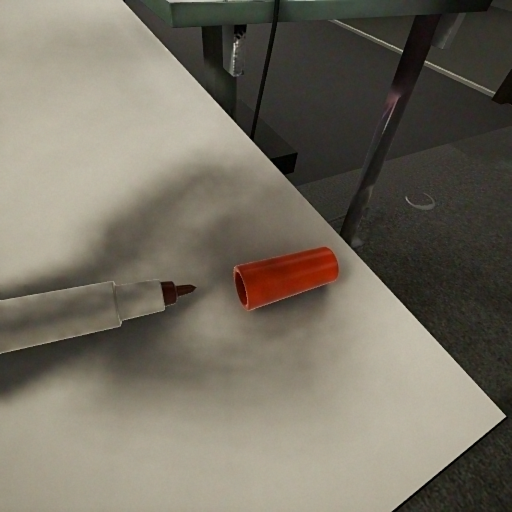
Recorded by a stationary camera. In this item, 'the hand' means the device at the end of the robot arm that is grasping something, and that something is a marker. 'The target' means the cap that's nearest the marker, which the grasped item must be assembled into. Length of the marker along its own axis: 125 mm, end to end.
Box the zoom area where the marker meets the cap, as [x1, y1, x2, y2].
[110, 190, 280, 360]
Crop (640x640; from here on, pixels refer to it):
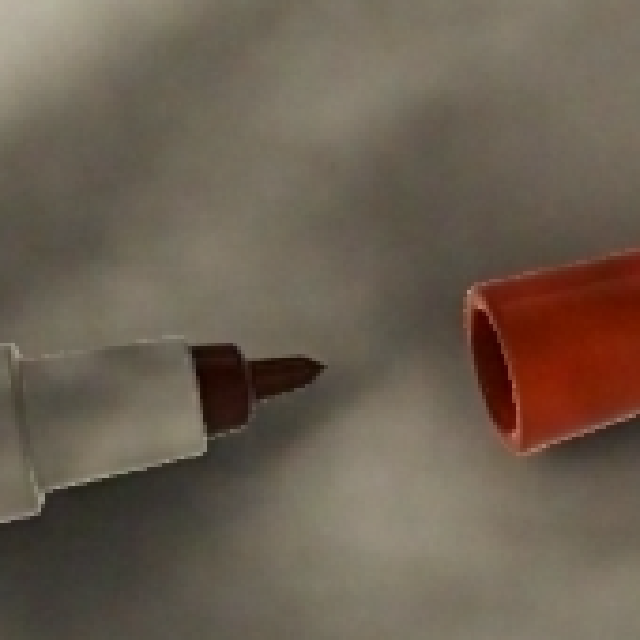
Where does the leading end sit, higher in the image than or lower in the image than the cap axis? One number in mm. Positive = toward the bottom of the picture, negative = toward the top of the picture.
-4.5
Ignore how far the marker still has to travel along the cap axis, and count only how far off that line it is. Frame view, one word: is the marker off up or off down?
up
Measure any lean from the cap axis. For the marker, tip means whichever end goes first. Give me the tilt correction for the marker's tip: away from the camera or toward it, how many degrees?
Toward the camera, 4°
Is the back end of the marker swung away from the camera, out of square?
No
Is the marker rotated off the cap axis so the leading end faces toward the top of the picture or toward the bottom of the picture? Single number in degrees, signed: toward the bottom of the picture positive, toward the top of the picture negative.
4
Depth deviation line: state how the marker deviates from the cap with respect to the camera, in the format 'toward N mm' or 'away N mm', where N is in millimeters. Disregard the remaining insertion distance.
away 5.0 mm
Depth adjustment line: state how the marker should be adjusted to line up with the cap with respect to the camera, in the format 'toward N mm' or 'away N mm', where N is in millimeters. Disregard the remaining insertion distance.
toward 5.0 mm
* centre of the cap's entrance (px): x=492, y=371
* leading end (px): x=327, y=366
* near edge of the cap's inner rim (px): x=506, y=368
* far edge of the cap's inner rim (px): x=478, y=373
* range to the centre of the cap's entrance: 10.8 cm
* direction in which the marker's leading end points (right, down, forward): [0.92, -0.16, 0.36]
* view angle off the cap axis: 77°
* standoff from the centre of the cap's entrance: 14.1 mm
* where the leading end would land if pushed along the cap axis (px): x=469, y=328
